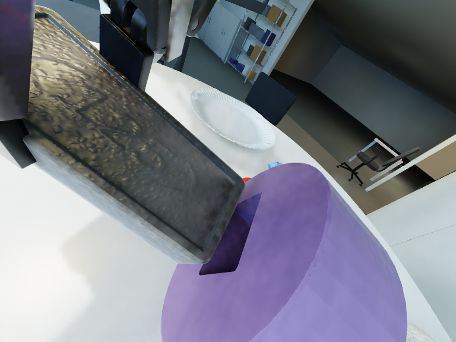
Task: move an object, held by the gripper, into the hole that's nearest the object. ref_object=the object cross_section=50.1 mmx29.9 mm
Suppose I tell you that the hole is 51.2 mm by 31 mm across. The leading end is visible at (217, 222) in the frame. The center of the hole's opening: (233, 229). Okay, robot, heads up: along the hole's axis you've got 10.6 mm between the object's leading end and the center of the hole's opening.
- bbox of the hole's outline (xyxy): [197, 191, 262, 275]
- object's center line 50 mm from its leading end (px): (142, 163)
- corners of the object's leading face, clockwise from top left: (221, 198), (248, 184), (209, 265), (184, 264)
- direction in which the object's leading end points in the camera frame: [0.74, 0.65, 0.19]
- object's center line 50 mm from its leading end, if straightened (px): (147, 158)
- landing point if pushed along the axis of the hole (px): (230, 234)
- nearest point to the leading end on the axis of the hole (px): (220, 217)
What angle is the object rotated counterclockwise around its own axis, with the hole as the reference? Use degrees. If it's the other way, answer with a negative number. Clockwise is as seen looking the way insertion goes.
-8.2
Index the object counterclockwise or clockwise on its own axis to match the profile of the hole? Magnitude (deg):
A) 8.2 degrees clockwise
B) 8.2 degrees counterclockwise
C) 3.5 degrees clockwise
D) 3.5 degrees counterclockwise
B
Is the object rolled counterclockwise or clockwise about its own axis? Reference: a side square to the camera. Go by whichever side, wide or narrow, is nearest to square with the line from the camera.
counterclockwise
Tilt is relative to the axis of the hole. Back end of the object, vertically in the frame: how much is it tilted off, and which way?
4.1°, down
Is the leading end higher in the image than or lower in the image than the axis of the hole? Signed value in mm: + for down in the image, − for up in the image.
3
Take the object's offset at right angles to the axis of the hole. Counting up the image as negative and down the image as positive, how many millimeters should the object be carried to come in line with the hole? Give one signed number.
-3 mm
